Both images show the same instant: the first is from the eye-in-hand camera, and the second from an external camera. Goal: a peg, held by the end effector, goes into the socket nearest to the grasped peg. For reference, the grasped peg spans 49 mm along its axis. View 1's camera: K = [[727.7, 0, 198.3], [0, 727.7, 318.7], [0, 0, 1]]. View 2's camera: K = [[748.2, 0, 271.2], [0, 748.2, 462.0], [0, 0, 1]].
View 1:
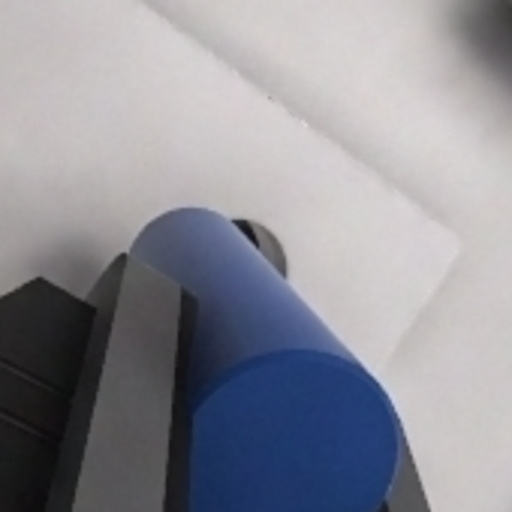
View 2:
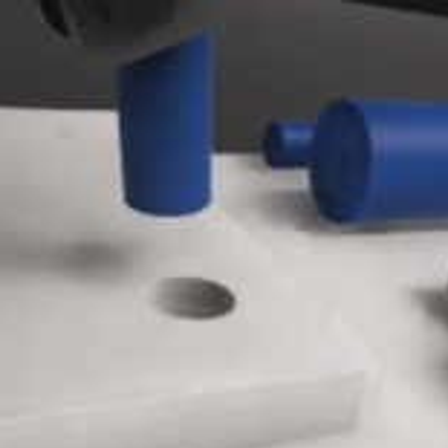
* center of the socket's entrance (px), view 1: (233, 276)
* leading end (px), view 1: (189, 269)
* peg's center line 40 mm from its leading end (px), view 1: (257, 406)
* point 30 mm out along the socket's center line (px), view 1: (305, 337)
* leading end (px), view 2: (167, 202)
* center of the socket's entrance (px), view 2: (190, 296)
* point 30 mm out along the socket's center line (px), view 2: (204, 130)
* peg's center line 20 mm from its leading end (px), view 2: (163, 84)
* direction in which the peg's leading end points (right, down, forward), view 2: [-0.05, 0.79, 0.62]
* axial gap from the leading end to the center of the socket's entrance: 13.9 mm
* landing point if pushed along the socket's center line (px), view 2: (163, 271)
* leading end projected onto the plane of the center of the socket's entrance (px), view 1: (168, 247)

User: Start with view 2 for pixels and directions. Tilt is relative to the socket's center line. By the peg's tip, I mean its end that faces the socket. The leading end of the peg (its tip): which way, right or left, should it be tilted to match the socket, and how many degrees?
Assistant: Left, 5.5°

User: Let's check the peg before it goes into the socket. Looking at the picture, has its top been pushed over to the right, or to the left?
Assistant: Left

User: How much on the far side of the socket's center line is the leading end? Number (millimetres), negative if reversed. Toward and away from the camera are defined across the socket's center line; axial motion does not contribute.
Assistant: 9.6
